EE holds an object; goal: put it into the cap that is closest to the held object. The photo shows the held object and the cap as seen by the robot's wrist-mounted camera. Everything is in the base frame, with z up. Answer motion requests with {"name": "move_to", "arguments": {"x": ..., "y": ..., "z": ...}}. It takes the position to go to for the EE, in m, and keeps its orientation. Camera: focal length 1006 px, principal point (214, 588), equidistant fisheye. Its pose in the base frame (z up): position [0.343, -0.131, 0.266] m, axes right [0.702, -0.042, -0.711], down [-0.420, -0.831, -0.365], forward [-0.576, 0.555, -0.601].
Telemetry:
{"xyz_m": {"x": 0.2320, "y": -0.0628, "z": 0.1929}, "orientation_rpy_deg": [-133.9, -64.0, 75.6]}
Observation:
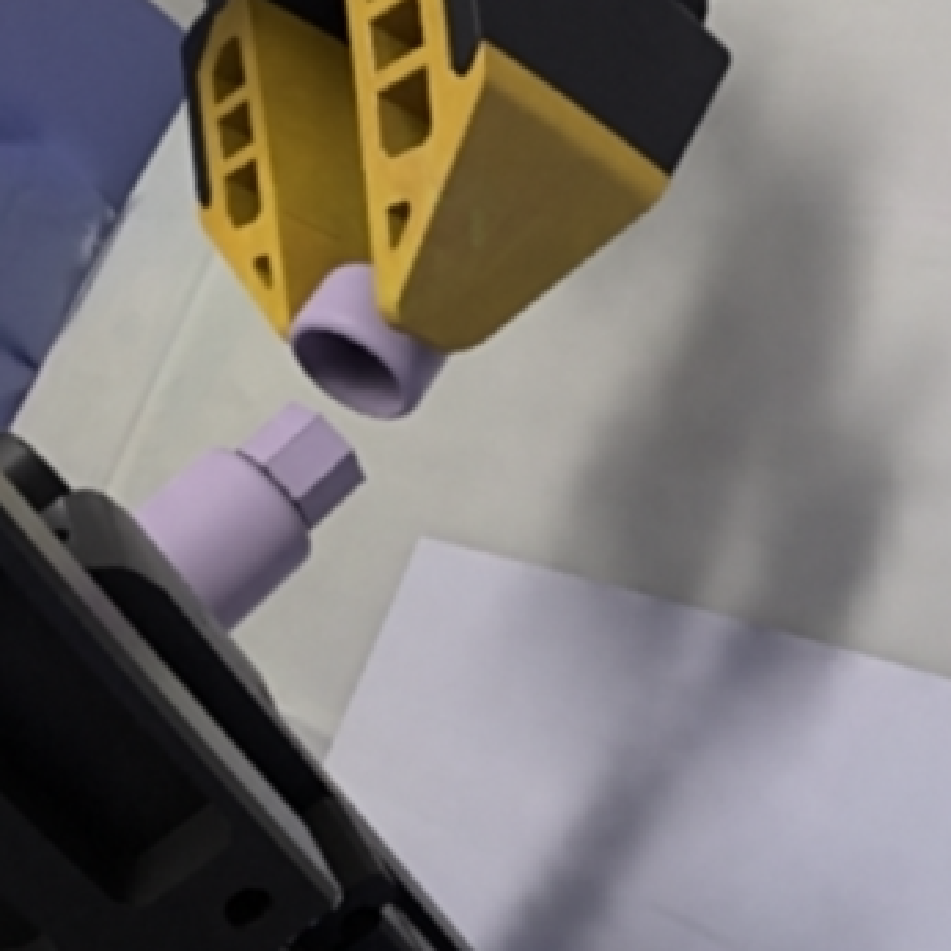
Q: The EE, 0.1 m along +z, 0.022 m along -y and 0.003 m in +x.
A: {"name": "move_to", "arguments": {"x": 0.2350, "y": -0.0848, "z": 0.2929}}

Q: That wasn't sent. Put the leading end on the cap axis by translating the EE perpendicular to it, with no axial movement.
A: {"name": "move_to", "arguments": {"x": 0.2375, "y": -0.0646, "z": 0.2002}}
